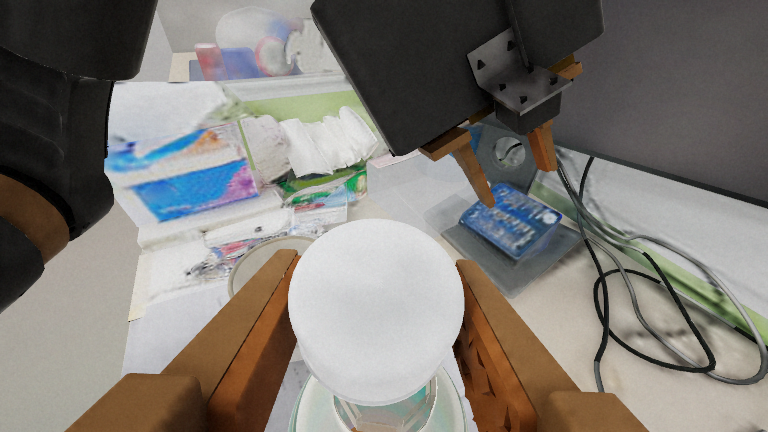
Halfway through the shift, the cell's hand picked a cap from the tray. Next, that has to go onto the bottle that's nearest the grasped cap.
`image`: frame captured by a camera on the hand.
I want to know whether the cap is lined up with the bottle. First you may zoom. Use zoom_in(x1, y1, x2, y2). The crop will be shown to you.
zoom_in(260, 132, 560, 432)
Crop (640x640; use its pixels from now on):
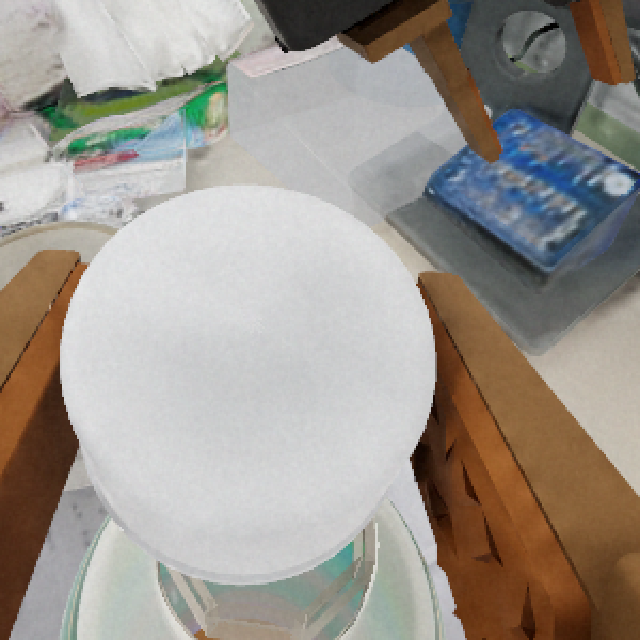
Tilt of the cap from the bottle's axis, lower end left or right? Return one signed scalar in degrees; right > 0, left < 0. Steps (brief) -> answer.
Lower end at (243, 398)
10 mm back along its center line: (248, 354)
If it were straight, that would be at (246, 336)
The difference has a component of 4.0 px right
At about 11.66 px/mm, that's 4.0 / 11.66 = 0.3 mm
Its top leans asin(0.3 / 10) = 2° that way, so its lower end points left
Final answer: -2
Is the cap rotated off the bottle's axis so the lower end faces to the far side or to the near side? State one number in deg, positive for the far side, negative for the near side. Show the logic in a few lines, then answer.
Lower end at (243, 398)
10 mm back along its center line: (248, 354)
If it were straight, that would be at (246, 336)
The difference has a component of 16.2 px to the near side
At about 9.92 px/mm, that's 16.2 / 9.92 = 1.6 mm
Its top leans asin(1.6 / 10) = 9° that way, so its lower end points to the far side
Final answer: +9
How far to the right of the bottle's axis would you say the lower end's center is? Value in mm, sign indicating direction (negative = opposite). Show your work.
Lower end at (243, 398), bottle at (268, 496)
Gap along the axis ≈ 15.6 mm
Pushed straight on, it lands at (241, 472)
Its miss has a component of 29.1 px left
Scale that way ≈ 8.92 px/mm
Offset = 29.1 / 8.92 = 3.3 mm
Final answer: -3.3
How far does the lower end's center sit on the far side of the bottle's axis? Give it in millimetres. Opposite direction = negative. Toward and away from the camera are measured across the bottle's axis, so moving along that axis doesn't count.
+2.4
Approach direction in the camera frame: [-0.04, 0.77, 0.64]
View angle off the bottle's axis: 23°
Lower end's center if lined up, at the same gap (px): (276, 424)
